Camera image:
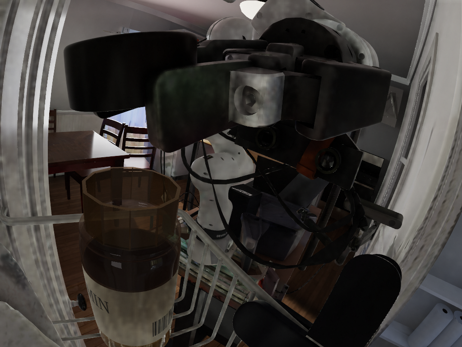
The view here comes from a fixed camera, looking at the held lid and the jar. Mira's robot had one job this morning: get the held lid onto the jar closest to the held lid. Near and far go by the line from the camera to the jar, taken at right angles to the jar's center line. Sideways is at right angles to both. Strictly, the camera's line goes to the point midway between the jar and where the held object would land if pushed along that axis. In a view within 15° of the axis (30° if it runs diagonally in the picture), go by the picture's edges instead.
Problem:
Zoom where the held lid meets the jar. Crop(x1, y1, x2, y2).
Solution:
crop(40, 0, 280, 240)
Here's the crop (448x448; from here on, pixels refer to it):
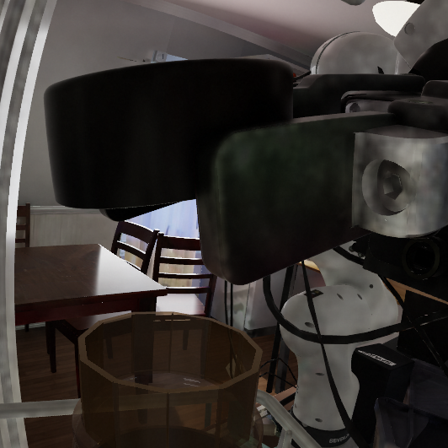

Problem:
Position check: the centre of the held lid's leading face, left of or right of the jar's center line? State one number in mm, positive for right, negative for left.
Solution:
-3.3

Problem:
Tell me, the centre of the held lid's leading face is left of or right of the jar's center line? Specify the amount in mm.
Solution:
left, 3.3 mm

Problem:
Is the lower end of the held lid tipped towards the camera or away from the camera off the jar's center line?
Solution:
away

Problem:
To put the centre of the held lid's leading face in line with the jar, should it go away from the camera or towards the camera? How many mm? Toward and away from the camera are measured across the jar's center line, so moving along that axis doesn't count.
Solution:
towards, 1.4 mm

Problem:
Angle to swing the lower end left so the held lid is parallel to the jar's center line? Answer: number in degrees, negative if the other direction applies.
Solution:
14

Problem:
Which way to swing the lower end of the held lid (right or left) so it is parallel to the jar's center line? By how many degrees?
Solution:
left, 14 deg
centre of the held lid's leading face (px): [173, 174]
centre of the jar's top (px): [170, 344]
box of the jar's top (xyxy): [78, 310, 262, 392]
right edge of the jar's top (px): [262, 349]
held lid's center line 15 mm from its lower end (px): [168, 94]
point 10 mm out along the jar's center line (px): [174, 296]
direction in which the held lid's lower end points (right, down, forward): [-0.04, 0.86, 0.51]
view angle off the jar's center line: 66 deg

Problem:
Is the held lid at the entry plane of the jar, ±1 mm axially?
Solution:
no
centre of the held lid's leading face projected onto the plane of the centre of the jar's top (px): [155, 340]
